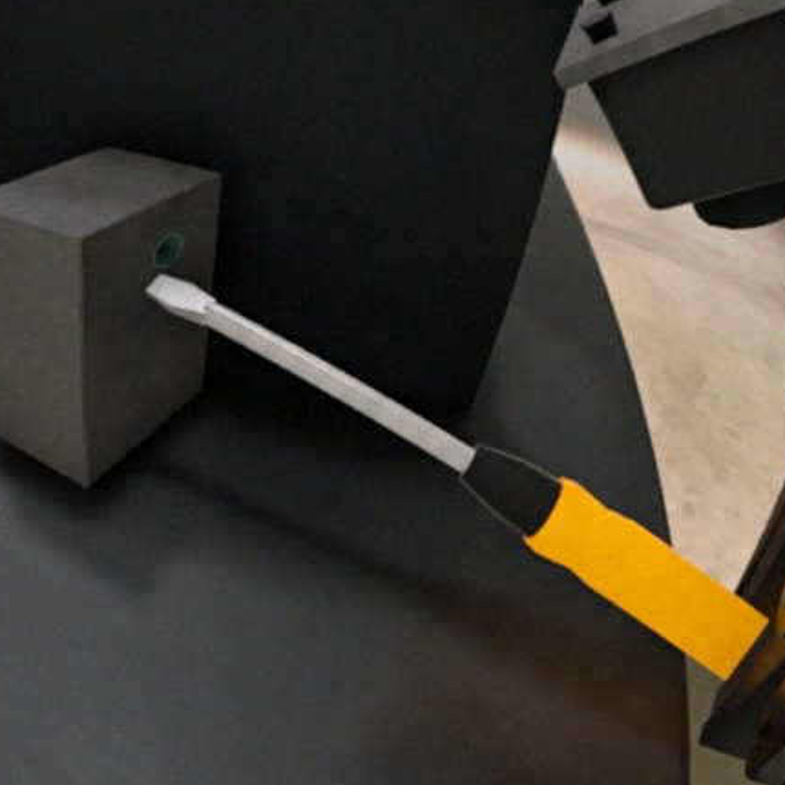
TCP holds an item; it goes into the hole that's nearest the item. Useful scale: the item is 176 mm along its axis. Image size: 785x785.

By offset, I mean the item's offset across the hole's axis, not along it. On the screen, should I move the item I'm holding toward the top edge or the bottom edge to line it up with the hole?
top
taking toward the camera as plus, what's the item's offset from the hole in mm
+2.4 mm
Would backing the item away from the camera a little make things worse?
No
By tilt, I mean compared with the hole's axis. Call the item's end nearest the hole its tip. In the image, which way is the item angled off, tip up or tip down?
Tip up
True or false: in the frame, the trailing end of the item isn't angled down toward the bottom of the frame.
False
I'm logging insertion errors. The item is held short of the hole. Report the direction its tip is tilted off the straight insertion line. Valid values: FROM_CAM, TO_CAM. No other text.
TO_CAM
